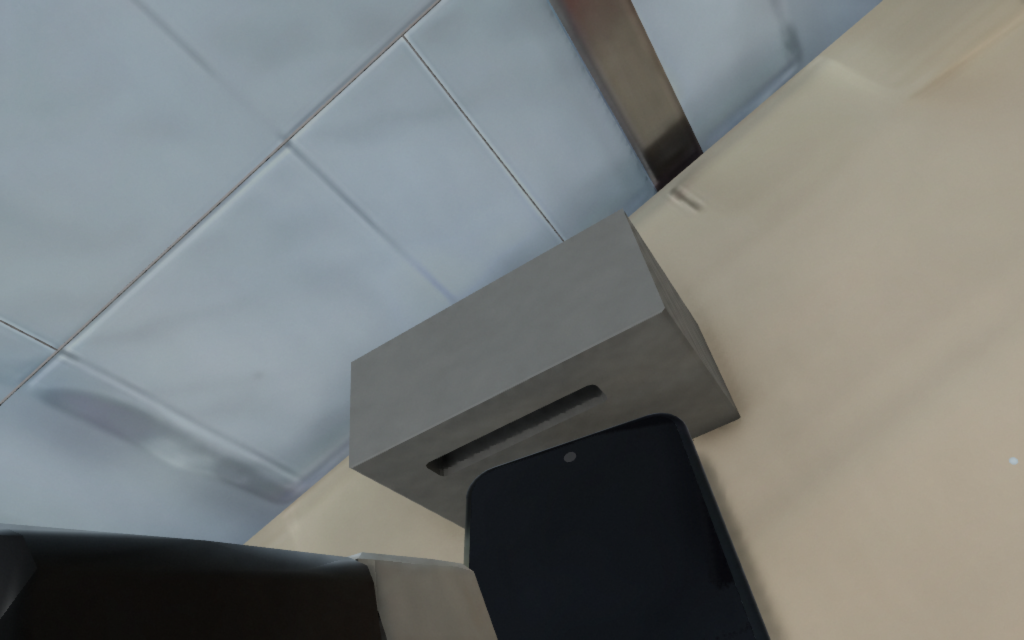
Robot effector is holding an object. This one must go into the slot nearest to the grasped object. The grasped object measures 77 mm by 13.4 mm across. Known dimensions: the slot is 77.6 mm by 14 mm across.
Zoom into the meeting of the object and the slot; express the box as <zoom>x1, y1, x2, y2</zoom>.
<zoom>250, 110, 780, 640</zoom>
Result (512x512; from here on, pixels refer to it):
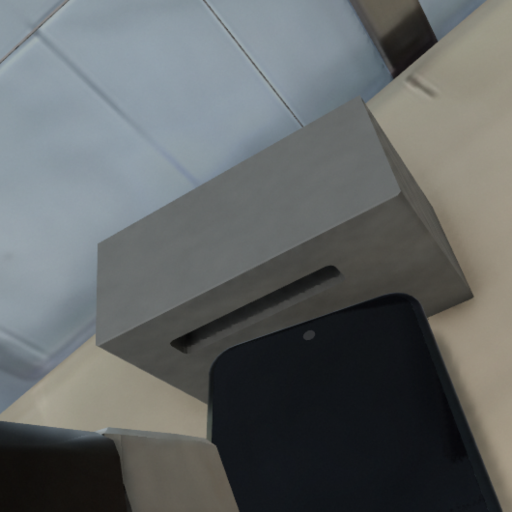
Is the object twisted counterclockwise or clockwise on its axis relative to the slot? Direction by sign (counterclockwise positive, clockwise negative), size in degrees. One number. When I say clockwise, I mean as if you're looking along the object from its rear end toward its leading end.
-10
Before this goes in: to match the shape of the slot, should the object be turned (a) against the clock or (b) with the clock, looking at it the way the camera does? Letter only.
a
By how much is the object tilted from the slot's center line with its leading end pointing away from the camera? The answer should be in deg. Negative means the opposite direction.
17
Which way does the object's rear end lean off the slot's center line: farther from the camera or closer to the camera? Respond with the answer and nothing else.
closer
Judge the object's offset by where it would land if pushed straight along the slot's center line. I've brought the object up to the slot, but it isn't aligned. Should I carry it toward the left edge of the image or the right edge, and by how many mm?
The left edge, 20.0 mm
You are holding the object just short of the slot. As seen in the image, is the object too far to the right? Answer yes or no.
Yes
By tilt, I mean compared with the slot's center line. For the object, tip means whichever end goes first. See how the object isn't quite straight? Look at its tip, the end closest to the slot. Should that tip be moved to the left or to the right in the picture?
Left
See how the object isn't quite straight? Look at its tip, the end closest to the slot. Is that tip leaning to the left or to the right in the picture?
Right
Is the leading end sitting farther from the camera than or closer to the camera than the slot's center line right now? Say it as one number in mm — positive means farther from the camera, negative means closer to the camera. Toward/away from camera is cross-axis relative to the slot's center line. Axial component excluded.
-17.8
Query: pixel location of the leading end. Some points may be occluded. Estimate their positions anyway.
(313, 330)
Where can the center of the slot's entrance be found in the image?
(254, 312)
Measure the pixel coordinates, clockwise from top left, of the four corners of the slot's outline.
(166, 343), (331, 263), (347, 279), (187, 355)
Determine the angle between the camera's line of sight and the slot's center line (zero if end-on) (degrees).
57
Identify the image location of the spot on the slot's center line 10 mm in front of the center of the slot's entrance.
(258, 333)
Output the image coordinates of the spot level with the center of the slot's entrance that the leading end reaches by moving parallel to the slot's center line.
(299, 276)
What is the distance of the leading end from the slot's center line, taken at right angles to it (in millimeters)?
26.8
